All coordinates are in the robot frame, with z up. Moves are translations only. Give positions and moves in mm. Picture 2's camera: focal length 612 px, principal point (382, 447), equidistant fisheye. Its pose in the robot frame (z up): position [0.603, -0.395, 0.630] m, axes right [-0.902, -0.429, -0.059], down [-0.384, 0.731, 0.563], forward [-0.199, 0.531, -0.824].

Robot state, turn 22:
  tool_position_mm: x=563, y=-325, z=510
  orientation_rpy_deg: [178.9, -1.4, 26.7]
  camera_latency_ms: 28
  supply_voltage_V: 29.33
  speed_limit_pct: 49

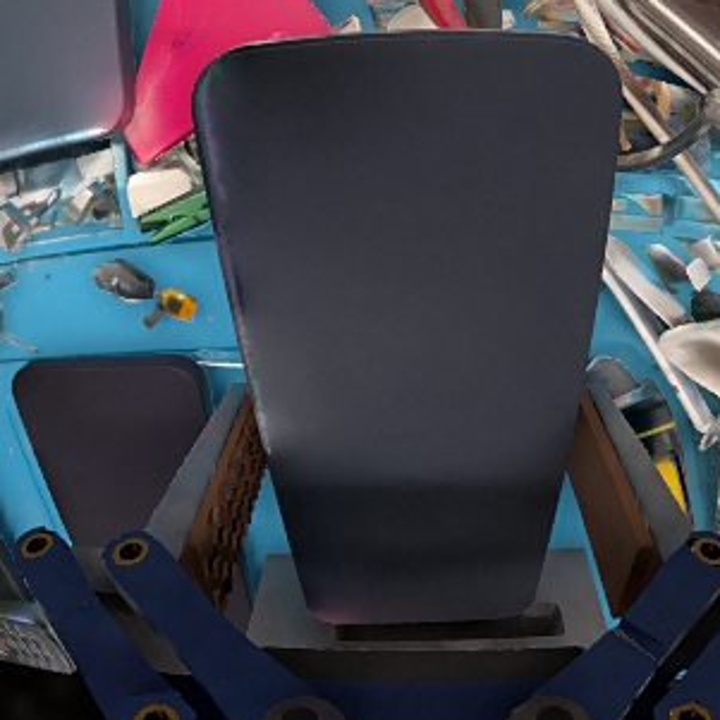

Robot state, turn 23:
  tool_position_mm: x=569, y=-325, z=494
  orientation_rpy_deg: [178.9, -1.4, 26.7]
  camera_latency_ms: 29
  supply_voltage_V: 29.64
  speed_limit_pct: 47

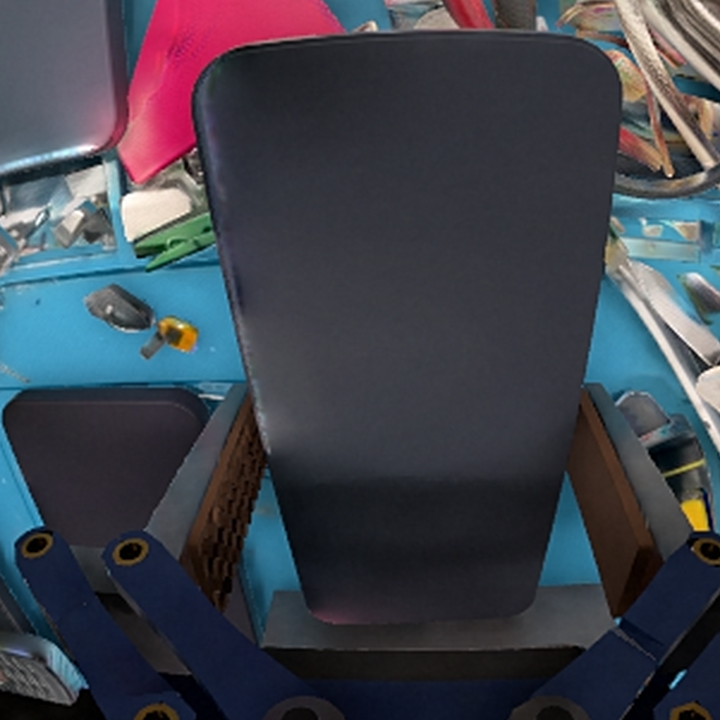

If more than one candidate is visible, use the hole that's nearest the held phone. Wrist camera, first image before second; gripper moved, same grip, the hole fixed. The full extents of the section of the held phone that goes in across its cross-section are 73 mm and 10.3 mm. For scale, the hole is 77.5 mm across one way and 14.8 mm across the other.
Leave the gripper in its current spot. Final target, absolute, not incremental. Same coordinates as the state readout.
x=569, y=-325, z=494
